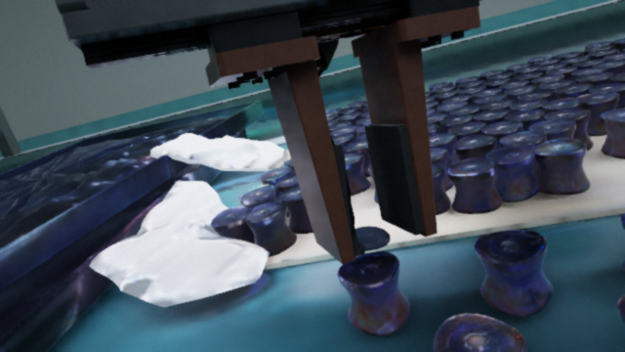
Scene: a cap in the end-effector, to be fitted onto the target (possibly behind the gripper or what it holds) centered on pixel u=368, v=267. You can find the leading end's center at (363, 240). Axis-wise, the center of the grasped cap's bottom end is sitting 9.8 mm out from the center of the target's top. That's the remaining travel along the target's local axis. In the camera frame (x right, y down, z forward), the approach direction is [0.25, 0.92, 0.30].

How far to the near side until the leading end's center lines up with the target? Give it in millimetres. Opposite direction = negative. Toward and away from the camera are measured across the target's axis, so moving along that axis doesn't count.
3
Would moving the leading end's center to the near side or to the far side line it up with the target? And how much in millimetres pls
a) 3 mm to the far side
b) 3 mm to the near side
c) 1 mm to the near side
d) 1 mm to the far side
b
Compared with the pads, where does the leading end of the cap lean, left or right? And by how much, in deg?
Can't tell exactly from this view: somewhere between 33° left and 7° right. I'd look again from closer, or from another side.
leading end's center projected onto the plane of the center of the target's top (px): (369, 263)
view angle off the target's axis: 60°
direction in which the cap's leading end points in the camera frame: [0.17, 0.95, 0.25]
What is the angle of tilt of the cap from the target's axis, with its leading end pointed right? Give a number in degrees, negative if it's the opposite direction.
-5
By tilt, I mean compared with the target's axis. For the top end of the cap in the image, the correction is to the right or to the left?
left
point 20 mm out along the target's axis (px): (356, 219)
